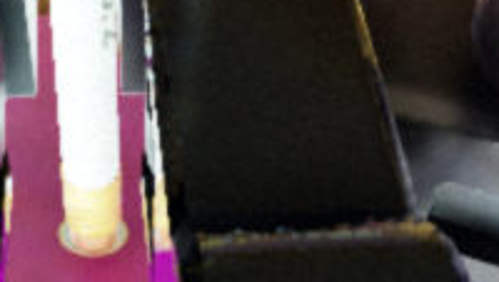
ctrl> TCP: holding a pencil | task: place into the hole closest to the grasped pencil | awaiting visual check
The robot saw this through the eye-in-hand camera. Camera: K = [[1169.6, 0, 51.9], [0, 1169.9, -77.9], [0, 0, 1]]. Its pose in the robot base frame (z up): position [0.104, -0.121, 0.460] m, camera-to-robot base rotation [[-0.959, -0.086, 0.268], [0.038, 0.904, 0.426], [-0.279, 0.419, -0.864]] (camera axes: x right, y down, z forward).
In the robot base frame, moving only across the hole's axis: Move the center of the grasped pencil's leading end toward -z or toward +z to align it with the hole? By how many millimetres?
2.9 mm -z
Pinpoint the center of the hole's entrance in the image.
x=93, y=232
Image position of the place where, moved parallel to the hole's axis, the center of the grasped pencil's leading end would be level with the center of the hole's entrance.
x=94, y=247
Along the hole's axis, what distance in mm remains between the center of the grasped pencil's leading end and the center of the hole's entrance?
1.7 mm
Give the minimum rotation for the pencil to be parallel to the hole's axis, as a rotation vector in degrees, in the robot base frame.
[15, 0, 3]
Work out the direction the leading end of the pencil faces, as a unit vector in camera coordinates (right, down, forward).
[0.05, 0.76, 0.65]
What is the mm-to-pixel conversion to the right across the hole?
7.0
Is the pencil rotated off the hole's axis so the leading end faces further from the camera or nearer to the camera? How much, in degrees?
15° further
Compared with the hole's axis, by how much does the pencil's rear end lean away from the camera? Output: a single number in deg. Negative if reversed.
-15
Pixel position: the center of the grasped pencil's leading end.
x=94, y=237
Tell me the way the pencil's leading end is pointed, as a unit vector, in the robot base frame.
[0.06, 0.96, -0.26]
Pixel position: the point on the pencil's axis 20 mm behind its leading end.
x=89, y=146
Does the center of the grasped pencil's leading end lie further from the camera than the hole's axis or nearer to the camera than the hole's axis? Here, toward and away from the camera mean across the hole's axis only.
nearer
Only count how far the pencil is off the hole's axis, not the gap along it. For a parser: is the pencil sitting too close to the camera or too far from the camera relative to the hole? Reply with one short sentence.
It is too close to the camera.
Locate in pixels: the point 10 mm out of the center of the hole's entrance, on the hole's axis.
x=91, y=175
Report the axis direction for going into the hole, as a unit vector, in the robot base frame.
[0.00, 1.00, 0.00]
